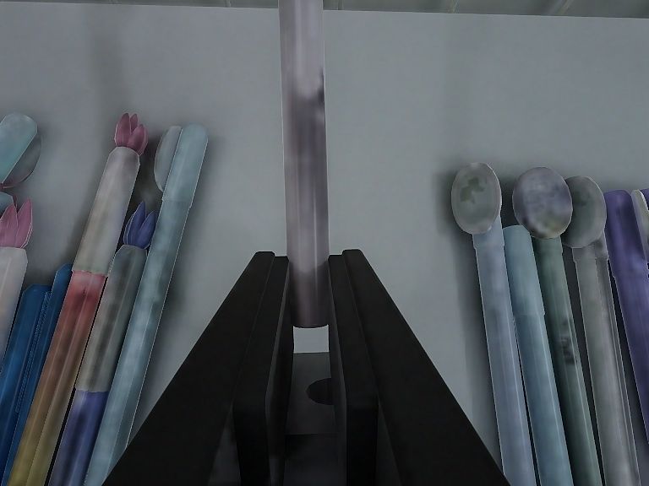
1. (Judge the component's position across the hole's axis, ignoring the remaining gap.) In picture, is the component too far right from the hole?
No

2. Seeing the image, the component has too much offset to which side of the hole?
The left

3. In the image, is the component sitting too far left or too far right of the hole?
Left

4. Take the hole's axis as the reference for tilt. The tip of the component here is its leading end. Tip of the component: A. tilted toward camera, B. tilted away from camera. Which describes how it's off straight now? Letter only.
A

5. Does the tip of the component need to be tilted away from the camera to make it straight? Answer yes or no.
yes

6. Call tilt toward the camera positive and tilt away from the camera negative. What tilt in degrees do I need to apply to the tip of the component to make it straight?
-6°

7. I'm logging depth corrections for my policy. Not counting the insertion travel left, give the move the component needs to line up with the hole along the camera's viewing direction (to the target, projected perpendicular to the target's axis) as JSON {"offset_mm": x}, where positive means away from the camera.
{"offset_mm": -7.3}

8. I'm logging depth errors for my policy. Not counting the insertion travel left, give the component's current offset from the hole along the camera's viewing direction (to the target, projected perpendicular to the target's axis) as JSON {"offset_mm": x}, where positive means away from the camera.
{"offset_mm": 7.3}
